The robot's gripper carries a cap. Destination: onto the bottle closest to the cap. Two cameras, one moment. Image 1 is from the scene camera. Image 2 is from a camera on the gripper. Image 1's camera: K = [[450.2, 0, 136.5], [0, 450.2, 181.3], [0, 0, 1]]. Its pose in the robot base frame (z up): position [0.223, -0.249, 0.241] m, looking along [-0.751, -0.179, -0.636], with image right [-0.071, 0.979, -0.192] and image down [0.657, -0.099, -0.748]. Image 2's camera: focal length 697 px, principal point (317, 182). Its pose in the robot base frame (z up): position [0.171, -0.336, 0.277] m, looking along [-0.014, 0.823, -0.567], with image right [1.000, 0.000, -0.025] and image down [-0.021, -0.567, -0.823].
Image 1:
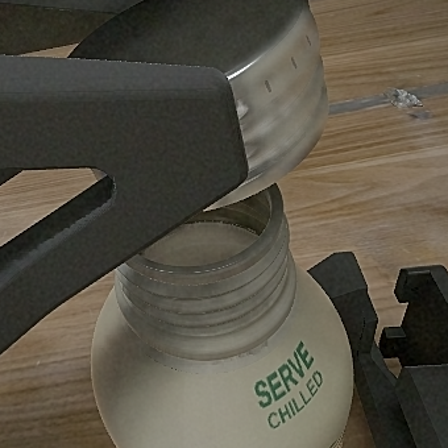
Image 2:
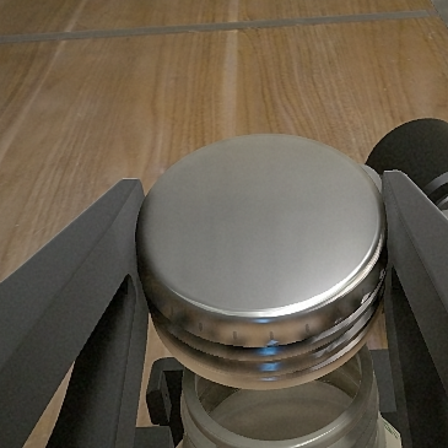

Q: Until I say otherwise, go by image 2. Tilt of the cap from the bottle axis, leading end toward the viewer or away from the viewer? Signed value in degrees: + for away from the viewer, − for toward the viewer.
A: 11
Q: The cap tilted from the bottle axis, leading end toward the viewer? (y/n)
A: No
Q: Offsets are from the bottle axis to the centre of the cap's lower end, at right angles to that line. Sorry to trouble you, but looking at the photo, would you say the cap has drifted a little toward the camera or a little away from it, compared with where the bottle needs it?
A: away
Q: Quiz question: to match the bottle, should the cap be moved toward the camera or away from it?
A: Toward it
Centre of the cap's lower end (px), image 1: (202, 126)
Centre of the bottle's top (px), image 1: (191, 202)
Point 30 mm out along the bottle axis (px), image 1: (166, 54)
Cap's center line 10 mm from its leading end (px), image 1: (183, 74)
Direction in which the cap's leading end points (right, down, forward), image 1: [0.37, 0.70, 0.61]
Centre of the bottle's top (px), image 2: (278, 366)
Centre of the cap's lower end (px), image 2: (267, 282)
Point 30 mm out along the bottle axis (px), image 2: (266, 230)
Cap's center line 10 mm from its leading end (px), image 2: (264, 243)
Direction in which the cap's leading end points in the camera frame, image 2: [0.00, 0.70, 0.71]
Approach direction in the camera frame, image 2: [0.03, 0.82, 0.57]
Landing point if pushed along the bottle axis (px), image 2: (273, 349)
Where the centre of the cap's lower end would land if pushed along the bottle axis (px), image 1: (210, 197)
